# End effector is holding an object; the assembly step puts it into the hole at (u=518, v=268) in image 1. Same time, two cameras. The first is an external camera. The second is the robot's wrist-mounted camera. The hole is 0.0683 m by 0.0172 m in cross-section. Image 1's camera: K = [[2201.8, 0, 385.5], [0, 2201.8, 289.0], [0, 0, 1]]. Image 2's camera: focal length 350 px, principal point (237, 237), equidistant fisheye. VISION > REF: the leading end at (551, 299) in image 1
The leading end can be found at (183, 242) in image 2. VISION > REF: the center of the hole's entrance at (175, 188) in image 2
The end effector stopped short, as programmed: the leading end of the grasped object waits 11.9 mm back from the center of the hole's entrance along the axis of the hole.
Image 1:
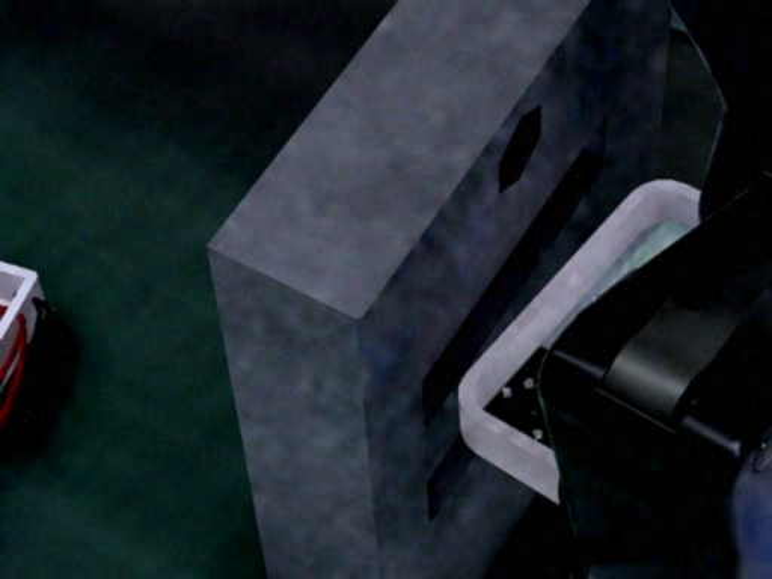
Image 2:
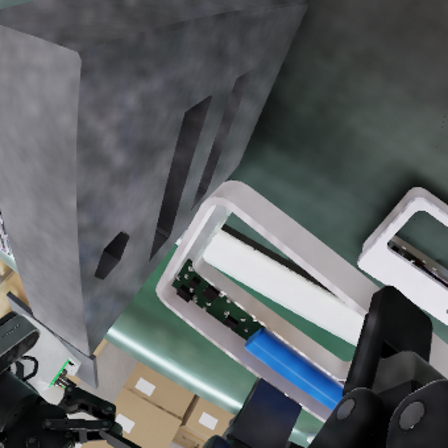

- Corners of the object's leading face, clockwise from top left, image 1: (644, 178), (643, 217), (454, 425), (451, 388)
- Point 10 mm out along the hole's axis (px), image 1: (566, 290)
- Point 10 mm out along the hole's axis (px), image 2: (200, 202)
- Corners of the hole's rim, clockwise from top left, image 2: (185, 112), (213, 93), (170, 235), (149, 261)
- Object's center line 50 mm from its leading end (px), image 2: (301, 329)
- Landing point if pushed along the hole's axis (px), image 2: (154, 225)
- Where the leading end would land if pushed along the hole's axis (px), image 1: (492, 271)
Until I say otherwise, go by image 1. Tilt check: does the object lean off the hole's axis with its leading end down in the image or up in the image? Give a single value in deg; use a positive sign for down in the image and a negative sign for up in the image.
-4
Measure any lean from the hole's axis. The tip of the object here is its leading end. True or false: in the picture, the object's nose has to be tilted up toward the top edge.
False
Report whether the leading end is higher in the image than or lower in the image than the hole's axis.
Lower
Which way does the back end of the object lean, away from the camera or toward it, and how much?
Toward the camera, 7 degrees.
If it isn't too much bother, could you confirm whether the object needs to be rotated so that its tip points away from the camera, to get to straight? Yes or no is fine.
No
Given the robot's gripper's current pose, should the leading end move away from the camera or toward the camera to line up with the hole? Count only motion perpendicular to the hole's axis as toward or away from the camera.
Away
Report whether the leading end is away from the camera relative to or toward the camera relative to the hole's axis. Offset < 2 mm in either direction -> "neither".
Toward
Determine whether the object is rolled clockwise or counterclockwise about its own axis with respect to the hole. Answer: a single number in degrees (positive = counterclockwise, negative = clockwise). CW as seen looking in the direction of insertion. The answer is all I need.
-2
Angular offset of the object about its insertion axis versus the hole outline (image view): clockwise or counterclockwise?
clockwise
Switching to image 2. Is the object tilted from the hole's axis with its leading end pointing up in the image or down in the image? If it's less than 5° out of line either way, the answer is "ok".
Up
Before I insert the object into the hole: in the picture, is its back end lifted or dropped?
Dropped
